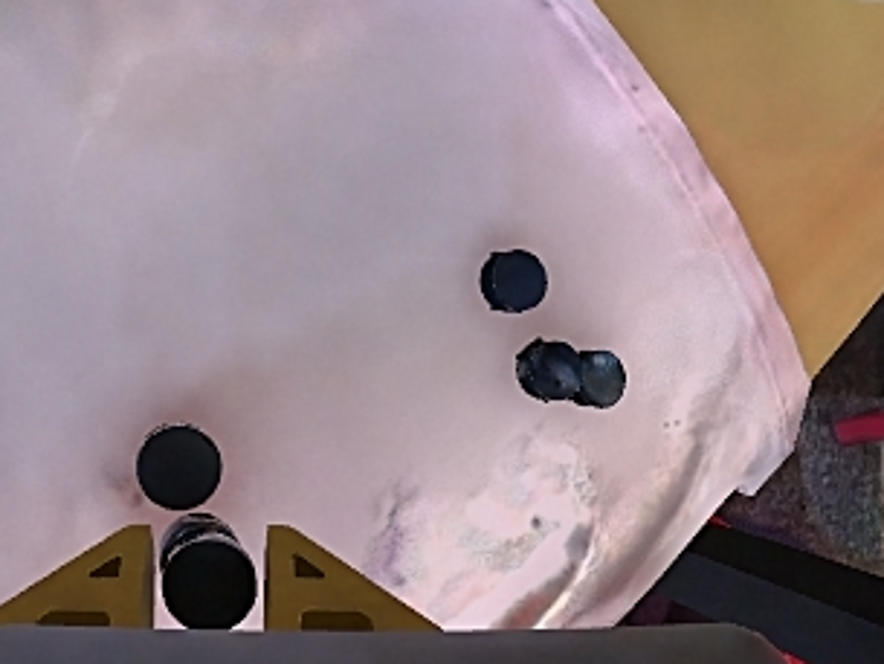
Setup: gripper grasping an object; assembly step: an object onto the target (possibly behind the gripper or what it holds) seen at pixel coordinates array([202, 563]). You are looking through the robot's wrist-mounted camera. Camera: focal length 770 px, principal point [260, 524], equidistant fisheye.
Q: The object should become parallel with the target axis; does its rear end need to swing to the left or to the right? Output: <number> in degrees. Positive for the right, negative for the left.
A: 3
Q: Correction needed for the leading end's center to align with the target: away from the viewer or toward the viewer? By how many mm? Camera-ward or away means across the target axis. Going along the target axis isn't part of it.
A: 0 mm
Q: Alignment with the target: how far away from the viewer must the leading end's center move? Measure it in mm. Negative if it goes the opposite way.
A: 0
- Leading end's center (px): [208, 576]
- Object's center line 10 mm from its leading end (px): [209, 587]
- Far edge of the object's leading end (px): [223, 617]
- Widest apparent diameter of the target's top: 85 px
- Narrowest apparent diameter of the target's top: 81 px
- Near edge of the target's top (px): [187, 524]
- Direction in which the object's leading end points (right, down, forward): [-0.08, -0.13, 0.99]
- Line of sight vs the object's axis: 11°
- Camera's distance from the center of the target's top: 14.7 cm
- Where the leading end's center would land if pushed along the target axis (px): [204, 564]
